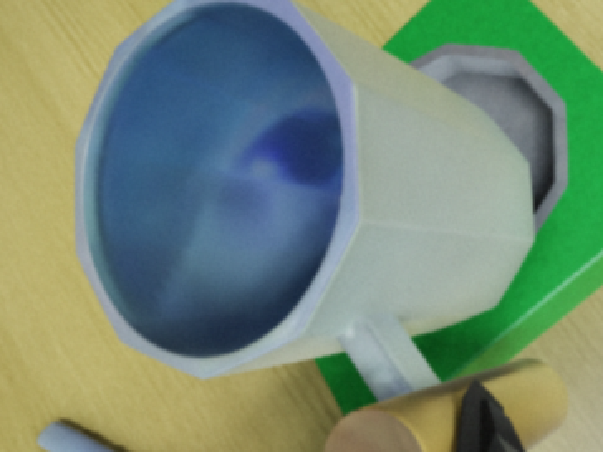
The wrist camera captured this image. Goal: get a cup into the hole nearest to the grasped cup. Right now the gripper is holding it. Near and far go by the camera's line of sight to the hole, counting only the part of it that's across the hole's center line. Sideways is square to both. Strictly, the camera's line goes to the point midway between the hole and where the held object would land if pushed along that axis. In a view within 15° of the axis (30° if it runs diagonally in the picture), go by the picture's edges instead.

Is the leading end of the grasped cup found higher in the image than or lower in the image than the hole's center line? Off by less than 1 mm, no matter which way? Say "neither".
Lower

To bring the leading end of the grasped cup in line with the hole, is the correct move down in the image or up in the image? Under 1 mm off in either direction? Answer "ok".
Up

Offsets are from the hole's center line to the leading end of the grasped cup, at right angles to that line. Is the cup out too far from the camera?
No

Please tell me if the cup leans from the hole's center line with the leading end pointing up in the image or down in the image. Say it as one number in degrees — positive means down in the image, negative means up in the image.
-9
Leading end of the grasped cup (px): (428, 214)
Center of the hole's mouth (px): (443, 161)
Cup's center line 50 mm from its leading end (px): (345, 201)
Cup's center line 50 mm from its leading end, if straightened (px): (349, 171)
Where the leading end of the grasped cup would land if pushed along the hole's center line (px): (438, 220)
